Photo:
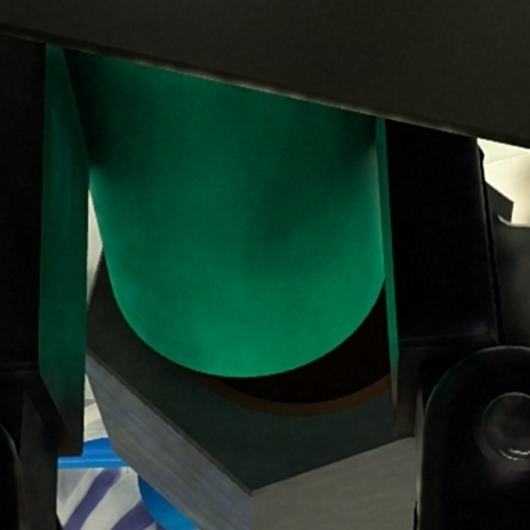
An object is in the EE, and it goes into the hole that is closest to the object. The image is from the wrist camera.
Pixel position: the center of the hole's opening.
[300, 268]
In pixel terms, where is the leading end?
[249, 256]
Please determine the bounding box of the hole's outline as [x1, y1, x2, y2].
[160, 145, 438, 402]
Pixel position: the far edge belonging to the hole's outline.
[291, 144]
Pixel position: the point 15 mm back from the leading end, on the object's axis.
[239, 170]
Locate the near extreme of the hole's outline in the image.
[309, 403]
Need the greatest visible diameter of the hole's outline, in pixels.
278
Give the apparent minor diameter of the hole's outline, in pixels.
257
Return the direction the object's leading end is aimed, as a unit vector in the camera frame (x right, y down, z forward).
[0.02, 0.64, 0.76]
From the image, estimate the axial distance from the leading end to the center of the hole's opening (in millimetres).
12.3
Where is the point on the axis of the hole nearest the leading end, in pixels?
[298, 222]
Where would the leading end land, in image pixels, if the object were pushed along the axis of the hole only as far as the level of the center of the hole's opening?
[253, 301]
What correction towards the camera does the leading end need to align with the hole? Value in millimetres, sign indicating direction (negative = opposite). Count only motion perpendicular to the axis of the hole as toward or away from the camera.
-3.5
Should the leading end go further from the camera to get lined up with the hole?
Yes
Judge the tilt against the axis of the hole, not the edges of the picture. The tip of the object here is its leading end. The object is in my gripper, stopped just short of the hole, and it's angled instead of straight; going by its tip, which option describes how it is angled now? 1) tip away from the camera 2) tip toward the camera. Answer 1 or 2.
2
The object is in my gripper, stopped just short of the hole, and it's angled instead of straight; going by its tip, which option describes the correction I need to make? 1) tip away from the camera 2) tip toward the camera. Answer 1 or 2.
1
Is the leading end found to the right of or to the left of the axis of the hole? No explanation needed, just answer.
Left
